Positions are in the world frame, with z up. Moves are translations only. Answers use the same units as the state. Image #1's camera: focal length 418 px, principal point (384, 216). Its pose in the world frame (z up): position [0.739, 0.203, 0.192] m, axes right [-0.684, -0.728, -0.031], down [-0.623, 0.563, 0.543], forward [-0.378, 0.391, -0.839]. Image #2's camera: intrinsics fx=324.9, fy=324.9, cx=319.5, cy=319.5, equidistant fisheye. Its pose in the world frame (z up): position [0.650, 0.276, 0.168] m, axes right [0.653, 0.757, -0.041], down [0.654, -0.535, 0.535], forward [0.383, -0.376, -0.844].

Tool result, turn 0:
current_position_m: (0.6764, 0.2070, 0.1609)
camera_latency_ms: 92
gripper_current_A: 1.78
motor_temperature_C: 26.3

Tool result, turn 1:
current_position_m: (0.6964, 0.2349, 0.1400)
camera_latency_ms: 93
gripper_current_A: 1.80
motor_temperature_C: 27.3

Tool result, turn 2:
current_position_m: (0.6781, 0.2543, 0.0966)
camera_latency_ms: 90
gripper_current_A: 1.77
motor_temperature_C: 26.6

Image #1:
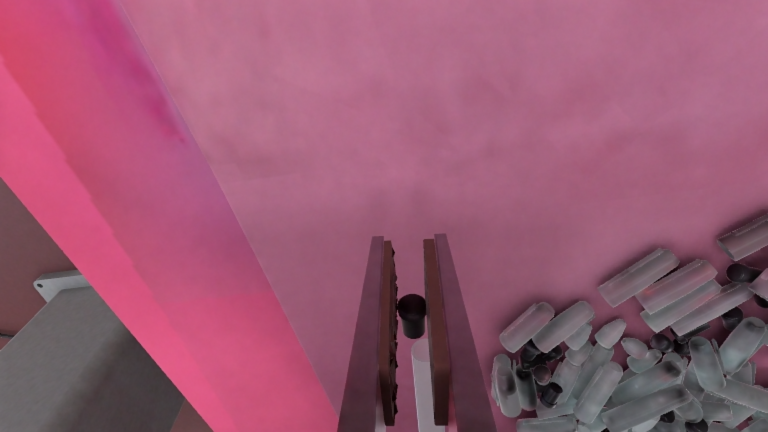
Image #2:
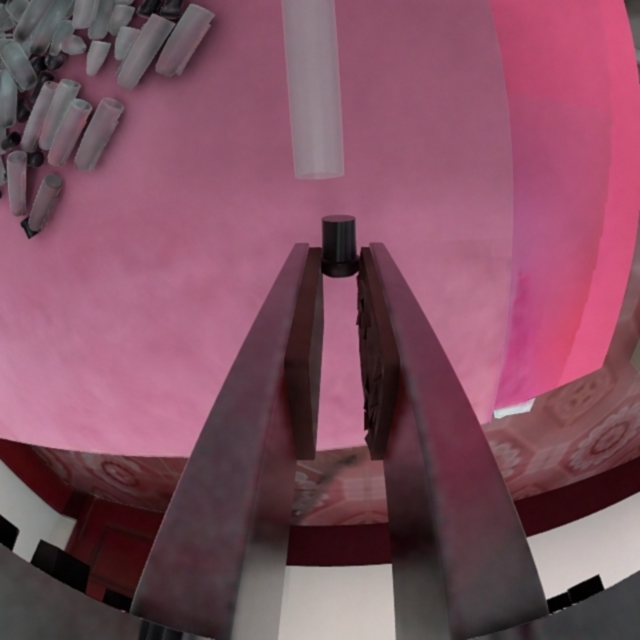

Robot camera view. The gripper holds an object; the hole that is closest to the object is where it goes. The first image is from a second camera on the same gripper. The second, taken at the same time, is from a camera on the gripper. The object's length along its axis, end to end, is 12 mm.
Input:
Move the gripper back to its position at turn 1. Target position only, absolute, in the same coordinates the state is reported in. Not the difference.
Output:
(0.6964, 0.2349, 0.1400)
